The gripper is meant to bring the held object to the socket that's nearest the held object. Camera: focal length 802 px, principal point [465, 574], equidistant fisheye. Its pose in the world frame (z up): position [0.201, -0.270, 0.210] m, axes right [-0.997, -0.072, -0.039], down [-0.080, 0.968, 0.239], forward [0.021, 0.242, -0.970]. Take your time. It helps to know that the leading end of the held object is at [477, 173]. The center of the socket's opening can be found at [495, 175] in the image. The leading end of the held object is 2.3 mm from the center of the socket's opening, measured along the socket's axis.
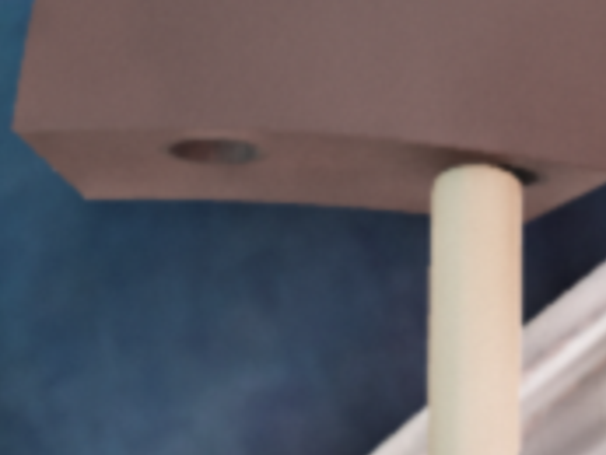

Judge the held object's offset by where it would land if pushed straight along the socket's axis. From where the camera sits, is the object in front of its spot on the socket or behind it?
in front
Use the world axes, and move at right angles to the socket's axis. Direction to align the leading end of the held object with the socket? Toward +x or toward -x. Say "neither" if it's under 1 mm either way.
-x
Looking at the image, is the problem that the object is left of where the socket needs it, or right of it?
It's left of it.
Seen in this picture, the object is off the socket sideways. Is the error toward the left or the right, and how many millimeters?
Toward the left, 3.5 mm
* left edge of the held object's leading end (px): [436, 173]
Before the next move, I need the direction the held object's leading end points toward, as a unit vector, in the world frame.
[0.06, -0.99, -0.09]
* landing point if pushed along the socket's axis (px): [477, 162]
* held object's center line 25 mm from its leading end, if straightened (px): [467, 302]
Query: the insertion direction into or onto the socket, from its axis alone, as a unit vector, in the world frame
[0.00, -1.00, 0.00]
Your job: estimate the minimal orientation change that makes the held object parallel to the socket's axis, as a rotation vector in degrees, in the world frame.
[-5, 0, -4]
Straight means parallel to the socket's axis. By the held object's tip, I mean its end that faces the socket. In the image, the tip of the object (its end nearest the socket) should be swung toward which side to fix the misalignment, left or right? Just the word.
right
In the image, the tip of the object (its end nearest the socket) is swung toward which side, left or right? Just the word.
left
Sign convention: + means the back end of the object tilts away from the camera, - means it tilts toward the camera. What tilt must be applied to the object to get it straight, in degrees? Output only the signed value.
+5
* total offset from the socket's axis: 9.8 mm
